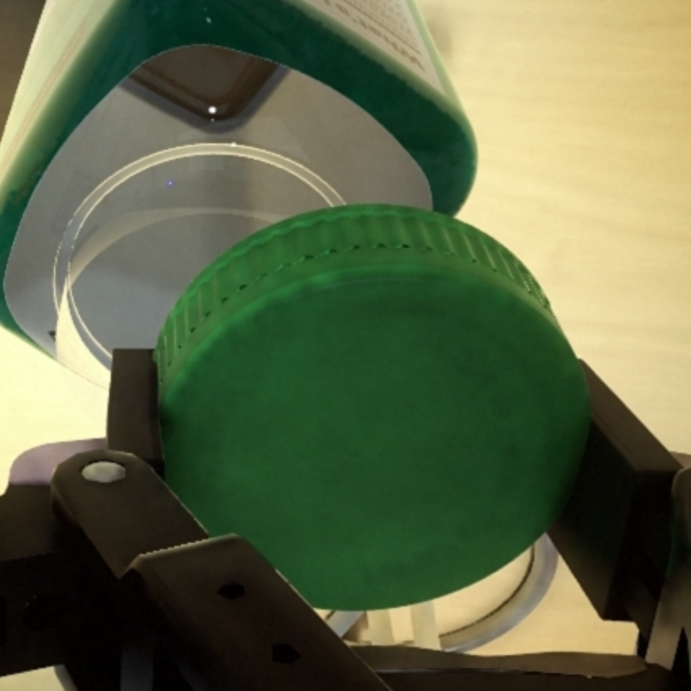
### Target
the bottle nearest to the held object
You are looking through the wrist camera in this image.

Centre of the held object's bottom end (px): (350, 386)
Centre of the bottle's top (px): (209, 292)
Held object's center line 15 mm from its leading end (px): (367, 449)
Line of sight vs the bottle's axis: 34°
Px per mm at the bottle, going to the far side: 4.7

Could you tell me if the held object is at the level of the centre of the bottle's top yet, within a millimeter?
No
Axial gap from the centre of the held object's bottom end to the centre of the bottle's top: 34 mm
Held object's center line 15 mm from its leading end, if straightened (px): (362, 456)
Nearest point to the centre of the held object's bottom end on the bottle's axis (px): (210, 419)

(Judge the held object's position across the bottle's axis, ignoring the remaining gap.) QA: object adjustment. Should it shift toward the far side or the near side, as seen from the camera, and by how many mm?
Far side, 4 mm

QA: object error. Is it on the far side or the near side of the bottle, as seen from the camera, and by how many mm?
Near side, 4 mm

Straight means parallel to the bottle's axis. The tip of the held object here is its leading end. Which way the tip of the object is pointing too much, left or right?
It points too much to the left.

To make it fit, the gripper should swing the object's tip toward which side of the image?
Right

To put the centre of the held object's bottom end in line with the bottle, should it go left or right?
Left

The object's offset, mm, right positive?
21 mm

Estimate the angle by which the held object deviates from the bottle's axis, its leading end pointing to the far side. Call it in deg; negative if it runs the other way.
4

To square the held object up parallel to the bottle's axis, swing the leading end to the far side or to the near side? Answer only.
Near side
